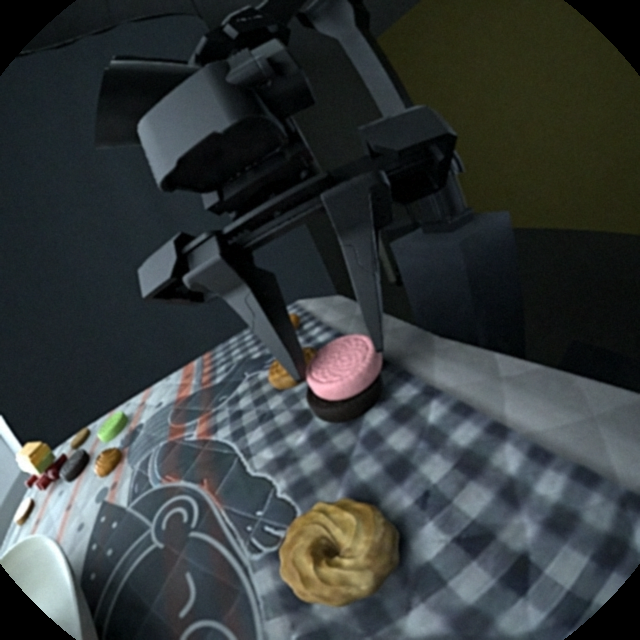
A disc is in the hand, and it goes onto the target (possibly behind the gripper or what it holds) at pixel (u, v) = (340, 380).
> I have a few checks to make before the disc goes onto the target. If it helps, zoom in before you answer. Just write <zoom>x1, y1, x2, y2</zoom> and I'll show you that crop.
<zoom>290, 300, 440, 450</zoom>
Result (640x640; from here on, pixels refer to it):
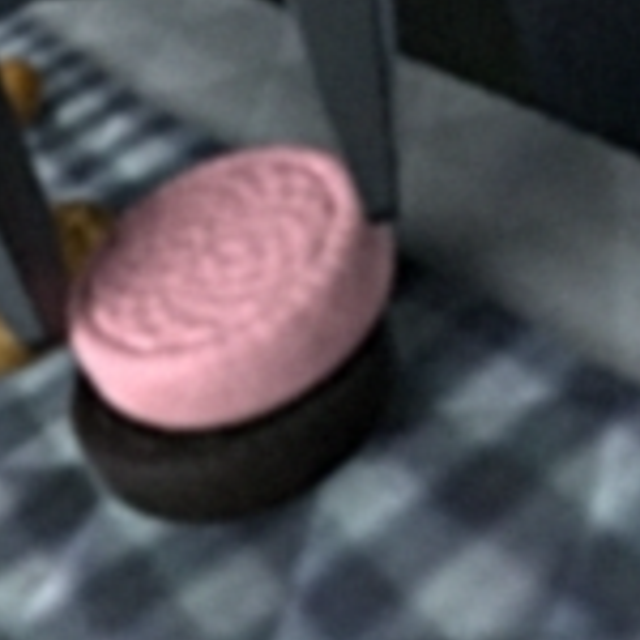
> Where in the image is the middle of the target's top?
(215,344)
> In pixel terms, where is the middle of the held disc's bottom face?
(243,306)
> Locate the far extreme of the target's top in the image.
(180,267)
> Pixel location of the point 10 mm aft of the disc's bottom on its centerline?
(208,246)
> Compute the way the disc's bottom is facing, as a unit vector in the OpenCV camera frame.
[0.46, 0.79, 0.41]
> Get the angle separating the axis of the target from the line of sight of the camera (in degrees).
56 deg
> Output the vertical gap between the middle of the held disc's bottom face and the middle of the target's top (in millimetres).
2.2 mm
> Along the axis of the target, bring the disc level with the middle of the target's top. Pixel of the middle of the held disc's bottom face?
(249,319)
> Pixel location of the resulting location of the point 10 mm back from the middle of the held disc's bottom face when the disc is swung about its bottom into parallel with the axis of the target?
(213,241)
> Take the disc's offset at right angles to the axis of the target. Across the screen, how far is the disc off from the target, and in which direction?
5.1 mm to the right
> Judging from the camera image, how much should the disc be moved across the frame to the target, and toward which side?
5.1 mm toward the left
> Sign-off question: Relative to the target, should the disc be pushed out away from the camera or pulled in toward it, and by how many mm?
In toward the camera, 1.7 mm
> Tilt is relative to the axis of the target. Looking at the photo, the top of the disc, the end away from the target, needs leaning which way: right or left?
right
